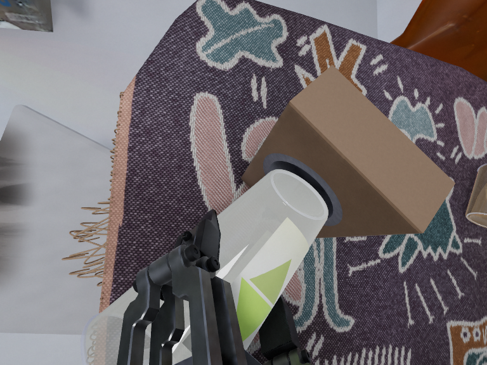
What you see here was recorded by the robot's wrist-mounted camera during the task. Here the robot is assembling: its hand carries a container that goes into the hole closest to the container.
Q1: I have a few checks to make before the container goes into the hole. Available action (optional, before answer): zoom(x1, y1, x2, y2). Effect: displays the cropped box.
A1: zoom(200, 110, 420, 330)
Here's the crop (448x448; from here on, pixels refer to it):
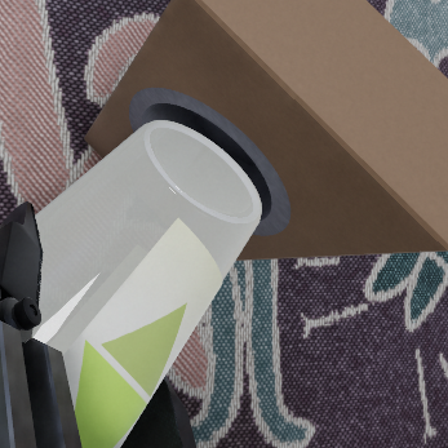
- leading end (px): (198, 168)
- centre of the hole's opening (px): (200, 165)
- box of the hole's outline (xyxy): [141, 103, 271, 222]
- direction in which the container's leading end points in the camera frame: [0.66, -0.69, 0.31]
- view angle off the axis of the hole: 64.3°
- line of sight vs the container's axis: 65.4°
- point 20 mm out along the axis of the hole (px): (167, 199)
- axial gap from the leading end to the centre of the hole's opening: 3.3 mm
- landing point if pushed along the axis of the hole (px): (203, 163)
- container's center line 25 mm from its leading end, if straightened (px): (155, 214)

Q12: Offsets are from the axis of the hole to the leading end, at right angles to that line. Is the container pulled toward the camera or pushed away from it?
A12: pulled

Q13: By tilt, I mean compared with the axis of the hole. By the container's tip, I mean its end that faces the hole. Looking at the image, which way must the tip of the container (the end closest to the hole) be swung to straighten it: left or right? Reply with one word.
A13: right

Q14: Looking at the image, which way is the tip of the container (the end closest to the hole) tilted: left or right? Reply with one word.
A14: left
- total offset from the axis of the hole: 3.0 mm
